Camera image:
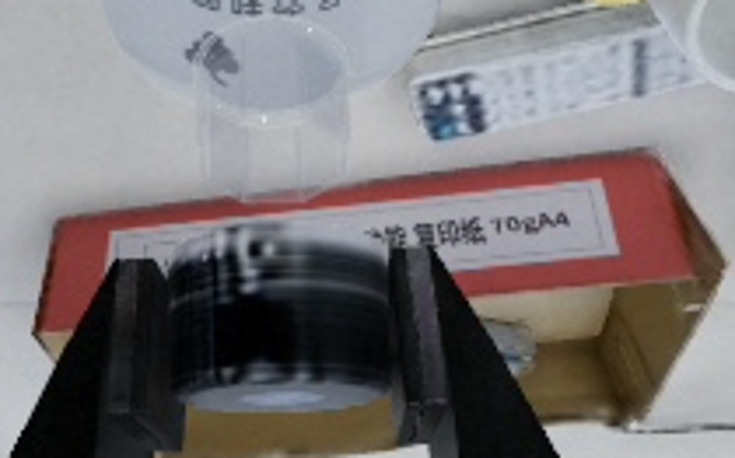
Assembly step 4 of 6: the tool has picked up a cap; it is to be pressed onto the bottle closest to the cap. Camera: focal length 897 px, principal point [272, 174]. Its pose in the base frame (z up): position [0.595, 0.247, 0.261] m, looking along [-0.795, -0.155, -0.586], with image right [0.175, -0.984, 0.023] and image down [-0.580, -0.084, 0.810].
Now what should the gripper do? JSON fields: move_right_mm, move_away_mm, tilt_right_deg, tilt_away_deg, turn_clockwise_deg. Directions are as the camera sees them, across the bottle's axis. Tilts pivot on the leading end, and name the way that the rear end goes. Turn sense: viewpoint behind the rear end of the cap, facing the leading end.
{"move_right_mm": -0.2, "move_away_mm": 3.9, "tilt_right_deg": 0, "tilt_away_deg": -14, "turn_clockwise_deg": 0}

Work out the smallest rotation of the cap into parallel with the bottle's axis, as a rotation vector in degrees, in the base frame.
[-2, 14, 0]

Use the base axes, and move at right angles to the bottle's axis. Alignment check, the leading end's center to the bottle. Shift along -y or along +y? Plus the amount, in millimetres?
-y, 0.5 mm

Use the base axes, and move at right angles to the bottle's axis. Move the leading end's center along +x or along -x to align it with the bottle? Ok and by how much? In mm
-x, 3.9 mm

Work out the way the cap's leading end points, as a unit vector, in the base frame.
[0.23, 0.04, -0.97]
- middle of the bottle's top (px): [273, 162]
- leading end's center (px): [277, 256]
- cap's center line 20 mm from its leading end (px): [281, 397]
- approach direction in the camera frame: [-0.02, -0.81, 0.59]
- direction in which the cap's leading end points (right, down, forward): [-0.02, -0.93, 0.38]
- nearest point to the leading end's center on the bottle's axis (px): [276, 270]
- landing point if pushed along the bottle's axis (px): [274, 147]
